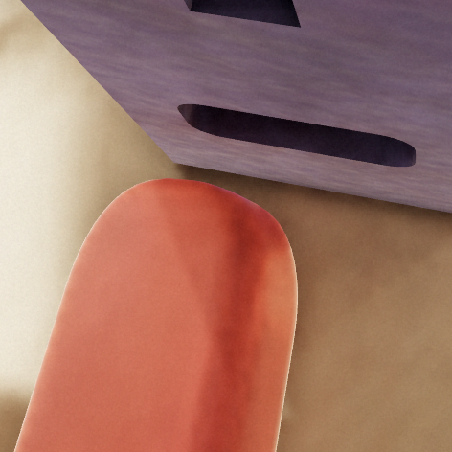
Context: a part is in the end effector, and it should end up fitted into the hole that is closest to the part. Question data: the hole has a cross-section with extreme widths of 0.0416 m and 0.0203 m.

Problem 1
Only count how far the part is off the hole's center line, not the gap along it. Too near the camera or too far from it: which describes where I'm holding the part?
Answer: Too far from it.

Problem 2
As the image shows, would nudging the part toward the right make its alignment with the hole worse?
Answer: No
